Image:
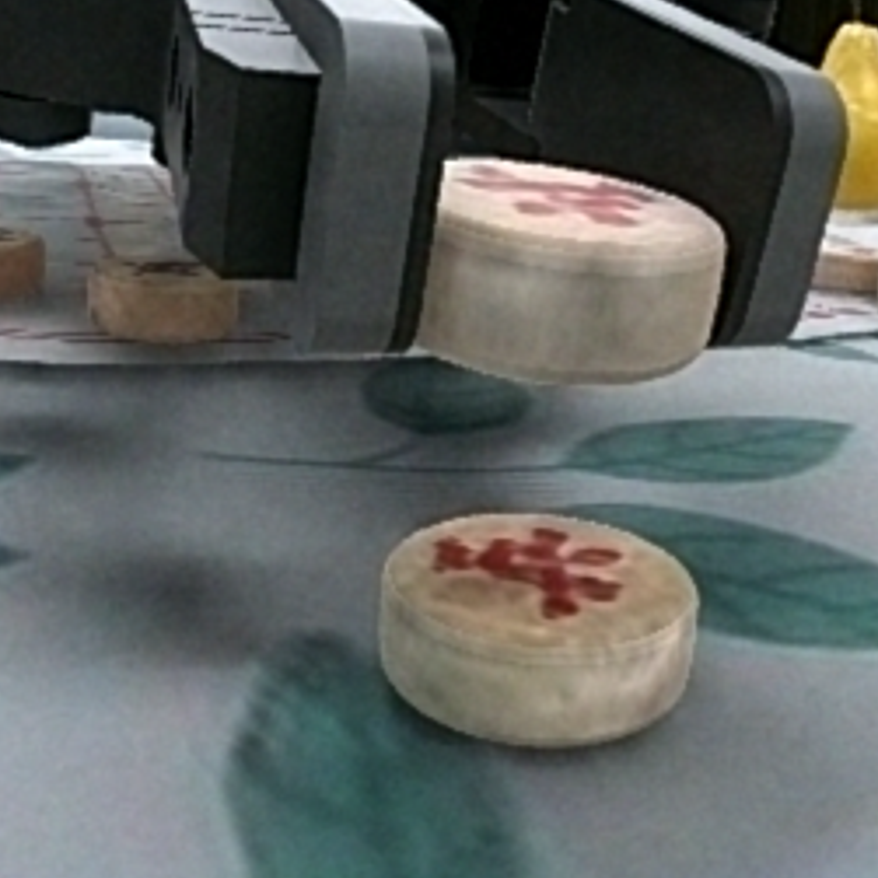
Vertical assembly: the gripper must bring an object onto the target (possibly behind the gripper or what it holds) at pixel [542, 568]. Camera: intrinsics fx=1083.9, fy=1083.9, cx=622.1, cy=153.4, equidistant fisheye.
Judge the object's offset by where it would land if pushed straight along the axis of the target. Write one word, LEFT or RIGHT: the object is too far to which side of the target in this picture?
LEFT
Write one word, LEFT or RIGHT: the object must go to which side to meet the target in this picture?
RIGHT
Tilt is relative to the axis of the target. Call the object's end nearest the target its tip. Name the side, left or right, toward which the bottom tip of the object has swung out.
left
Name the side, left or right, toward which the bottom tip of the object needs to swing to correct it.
right
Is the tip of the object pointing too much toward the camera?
No
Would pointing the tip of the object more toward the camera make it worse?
No
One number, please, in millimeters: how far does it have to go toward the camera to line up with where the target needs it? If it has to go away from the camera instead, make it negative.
-1.1 mm
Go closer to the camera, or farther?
Farther.
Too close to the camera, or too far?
Too close.
